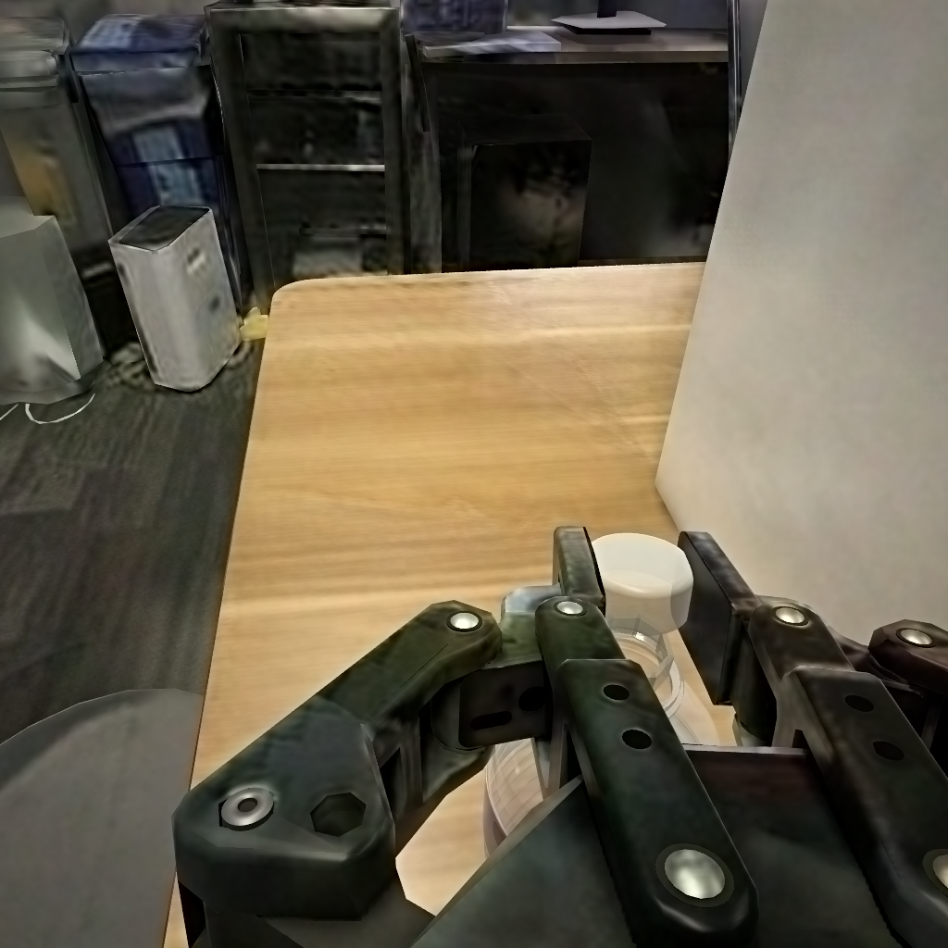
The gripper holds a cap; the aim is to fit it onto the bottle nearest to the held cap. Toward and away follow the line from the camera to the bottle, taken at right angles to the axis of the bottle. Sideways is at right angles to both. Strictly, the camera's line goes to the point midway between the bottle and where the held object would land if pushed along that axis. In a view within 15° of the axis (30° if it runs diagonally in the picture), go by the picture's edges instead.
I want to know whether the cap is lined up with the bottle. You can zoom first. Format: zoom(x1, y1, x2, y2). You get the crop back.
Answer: zoom(550, 530, 760, 740)
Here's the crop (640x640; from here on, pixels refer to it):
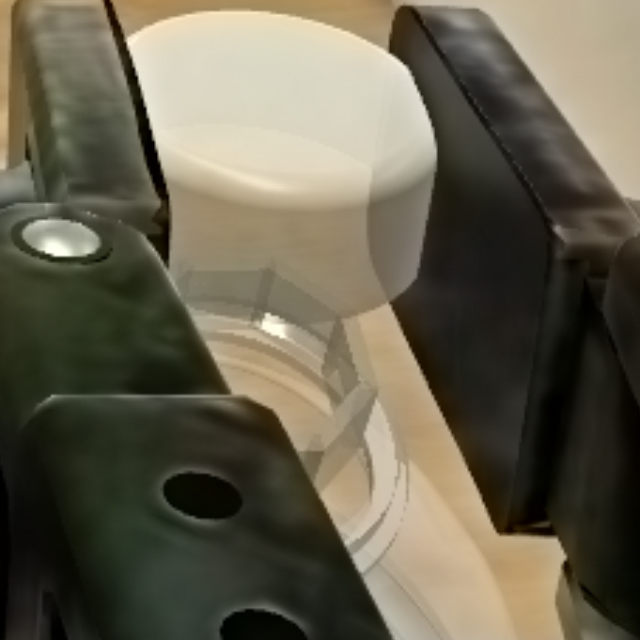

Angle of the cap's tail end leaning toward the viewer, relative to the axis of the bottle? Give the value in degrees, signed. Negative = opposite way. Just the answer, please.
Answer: -13
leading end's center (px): (251, 217)
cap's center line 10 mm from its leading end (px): (266, 104)
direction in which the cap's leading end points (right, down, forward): [-0.01, 0.90, 0.43]
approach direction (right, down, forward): [-0.02, 0.78, 0.63]
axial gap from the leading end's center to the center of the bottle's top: 14.6 mm
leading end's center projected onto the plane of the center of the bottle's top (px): (221, 340)
